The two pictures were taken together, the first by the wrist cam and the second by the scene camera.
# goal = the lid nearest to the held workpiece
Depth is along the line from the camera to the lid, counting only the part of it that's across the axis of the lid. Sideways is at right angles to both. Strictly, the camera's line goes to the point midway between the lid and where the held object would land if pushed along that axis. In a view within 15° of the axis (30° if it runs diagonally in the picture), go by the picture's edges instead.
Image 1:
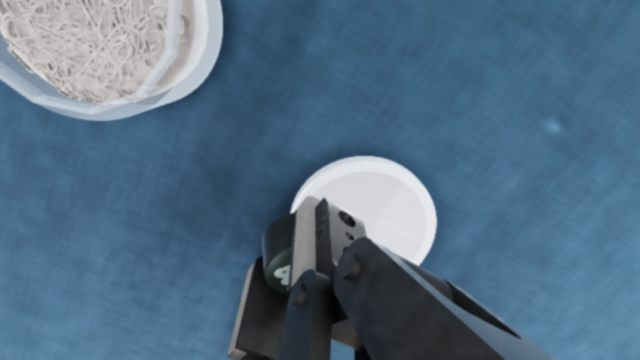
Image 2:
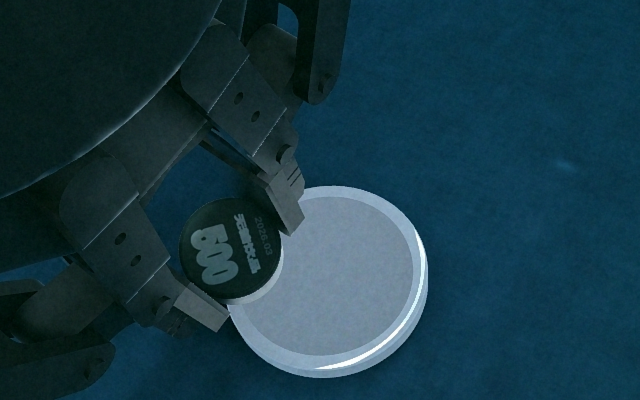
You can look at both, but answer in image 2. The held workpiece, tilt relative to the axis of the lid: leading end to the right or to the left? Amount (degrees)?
1° left
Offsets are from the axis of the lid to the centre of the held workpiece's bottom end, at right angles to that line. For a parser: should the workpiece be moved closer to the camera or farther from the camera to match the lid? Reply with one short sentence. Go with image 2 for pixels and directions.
It should be moved closer to the camera.
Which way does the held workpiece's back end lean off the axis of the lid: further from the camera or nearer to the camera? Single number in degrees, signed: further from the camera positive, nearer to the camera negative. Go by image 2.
-20
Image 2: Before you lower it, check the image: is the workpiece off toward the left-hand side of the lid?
Yes
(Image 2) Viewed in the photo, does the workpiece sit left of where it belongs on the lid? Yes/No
Yes
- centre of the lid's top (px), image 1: (362, 231)
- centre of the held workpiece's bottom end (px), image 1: (299, 238)
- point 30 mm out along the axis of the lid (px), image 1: (377, 279)
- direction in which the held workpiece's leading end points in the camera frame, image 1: [-0.19, -0.60, 0.78]
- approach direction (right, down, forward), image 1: [-0.03, -0.35, 0.94]
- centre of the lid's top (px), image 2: (324, 270)
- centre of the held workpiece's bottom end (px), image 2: (235, 256)
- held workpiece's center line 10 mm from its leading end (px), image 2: (231, 250)
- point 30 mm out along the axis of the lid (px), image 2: (309, 217)
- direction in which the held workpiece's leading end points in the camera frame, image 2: [-0.01, 0.26, 0.97]
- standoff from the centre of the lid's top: 6 mm
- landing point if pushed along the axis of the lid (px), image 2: (240, 266)
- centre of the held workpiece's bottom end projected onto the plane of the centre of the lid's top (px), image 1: (299, 230)
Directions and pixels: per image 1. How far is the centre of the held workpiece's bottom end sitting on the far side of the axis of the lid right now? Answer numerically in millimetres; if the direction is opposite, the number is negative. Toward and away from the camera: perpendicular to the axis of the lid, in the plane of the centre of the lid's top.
-4
